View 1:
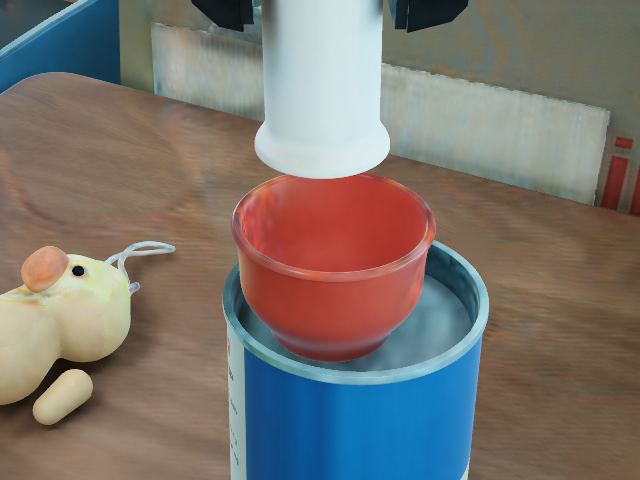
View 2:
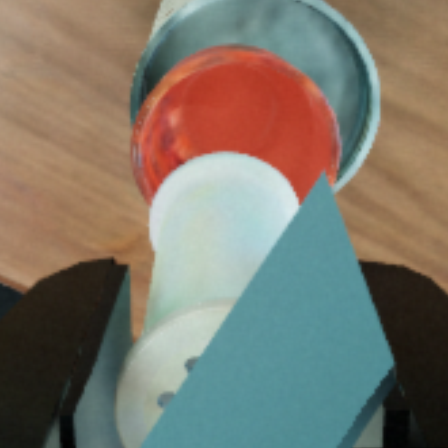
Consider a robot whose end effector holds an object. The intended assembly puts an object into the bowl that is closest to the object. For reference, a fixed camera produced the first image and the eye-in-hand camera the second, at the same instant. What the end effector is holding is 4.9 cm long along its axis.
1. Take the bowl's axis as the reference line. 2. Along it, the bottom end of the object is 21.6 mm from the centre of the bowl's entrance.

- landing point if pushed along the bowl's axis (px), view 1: [320, 230]
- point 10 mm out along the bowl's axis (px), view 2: [238, 173]
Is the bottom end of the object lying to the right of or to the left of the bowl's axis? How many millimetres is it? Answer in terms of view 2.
left, 4 mm
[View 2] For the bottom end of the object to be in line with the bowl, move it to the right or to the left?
right
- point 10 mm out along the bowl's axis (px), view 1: [334, 180]
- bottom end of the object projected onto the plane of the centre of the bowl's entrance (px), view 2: [222, 175]
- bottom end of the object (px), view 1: [322, 146]
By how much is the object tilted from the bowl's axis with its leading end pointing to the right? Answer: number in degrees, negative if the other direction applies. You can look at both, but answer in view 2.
+1.0
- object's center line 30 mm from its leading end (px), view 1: [322, 17]
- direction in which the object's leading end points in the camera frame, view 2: [-0.01, -0.23, 0.97]
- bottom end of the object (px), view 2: [225, 222]
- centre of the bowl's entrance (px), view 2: [236, 155]
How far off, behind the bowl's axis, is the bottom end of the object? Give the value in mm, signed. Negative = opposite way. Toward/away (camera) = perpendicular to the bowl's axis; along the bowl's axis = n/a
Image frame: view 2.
+5
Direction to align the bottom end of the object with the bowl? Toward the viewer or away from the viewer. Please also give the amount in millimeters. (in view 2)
toward, 5 mm
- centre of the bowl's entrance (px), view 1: [333, 218]
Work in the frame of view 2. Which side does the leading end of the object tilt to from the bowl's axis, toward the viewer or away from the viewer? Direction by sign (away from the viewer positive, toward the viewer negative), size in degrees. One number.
+0.8
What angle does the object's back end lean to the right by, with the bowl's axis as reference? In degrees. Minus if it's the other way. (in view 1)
-1.1
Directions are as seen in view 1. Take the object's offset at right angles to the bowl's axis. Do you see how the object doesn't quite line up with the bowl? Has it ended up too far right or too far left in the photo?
It's ended up too far left.
